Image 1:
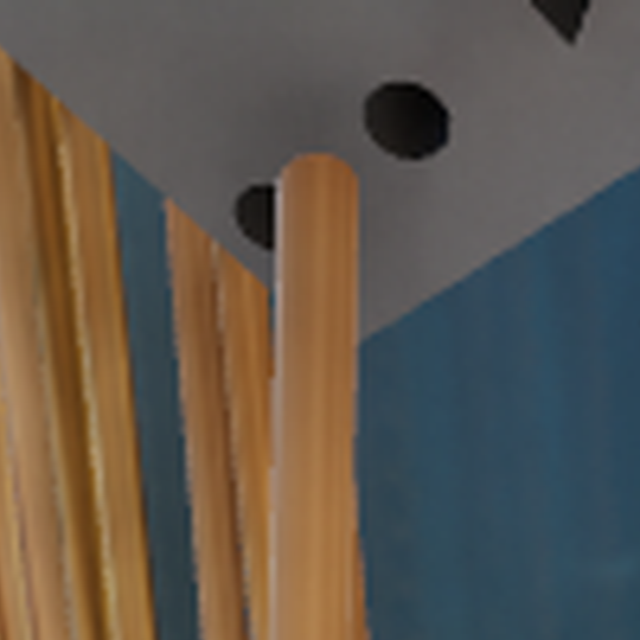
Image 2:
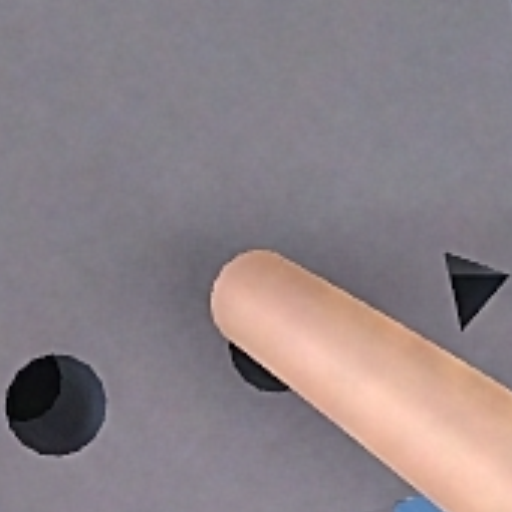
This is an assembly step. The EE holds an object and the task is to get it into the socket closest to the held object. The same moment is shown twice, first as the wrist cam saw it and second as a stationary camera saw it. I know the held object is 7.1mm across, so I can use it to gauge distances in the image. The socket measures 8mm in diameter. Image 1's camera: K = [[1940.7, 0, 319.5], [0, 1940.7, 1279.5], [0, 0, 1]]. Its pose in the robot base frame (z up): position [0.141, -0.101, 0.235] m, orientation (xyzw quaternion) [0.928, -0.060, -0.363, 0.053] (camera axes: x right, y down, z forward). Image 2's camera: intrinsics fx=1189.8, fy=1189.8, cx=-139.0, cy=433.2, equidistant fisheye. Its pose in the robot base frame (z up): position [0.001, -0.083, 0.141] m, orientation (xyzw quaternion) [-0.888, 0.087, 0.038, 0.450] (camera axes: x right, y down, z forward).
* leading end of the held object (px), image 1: [318, 179]
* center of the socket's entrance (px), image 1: [406, 121]
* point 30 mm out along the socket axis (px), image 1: [329, 390]
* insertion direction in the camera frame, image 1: [0.23, -0.93, 0.28]
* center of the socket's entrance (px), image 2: [276, 342]
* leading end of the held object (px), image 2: [253, 296]
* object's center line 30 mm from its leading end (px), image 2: [478, 451]
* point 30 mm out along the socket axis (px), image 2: [443, 370]
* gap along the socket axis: 8.8 mm
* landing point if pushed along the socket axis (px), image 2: [220, 295]
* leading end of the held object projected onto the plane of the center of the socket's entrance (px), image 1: [341, 103]

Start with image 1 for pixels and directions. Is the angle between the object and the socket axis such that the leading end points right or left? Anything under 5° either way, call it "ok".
left

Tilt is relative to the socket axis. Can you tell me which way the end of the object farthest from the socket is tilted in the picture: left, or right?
Right

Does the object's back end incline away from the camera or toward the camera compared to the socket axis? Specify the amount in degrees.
away, 6°

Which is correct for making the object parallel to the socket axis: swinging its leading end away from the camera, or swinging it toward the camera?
away

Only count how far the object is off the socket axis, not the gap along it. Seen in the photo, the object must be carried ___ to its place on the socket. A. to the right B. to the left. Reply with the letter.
A
